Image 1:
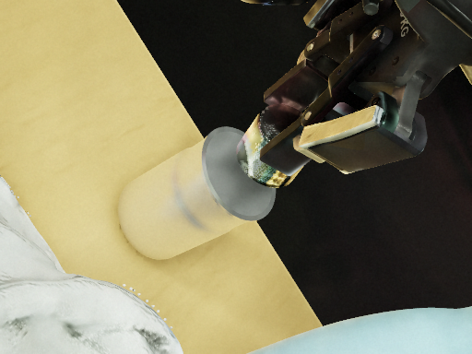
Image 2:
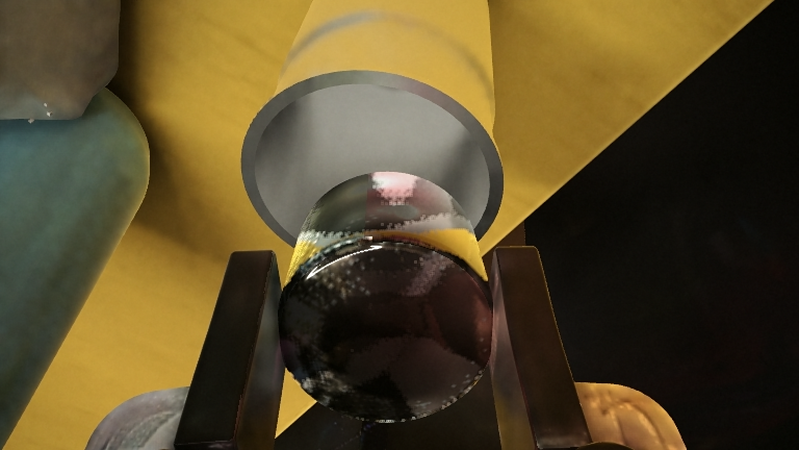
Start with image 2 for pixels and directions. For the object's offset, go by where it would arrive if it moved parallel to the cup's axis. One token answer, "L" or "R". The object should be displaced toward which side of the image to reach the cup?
L

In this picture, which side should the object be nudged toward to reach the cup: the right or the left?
It should be nudged toward the left.

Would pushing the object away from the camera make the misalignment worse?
Yes

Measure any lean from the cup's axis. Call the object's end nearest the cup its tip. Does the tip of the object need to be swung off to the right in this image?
Yes.

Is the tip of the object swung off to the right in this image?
No.

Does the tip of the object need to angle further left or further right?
Further right

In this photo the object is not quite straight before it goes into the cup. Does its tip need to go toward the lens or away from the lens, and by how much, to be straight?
Toward the lens, 20.9°
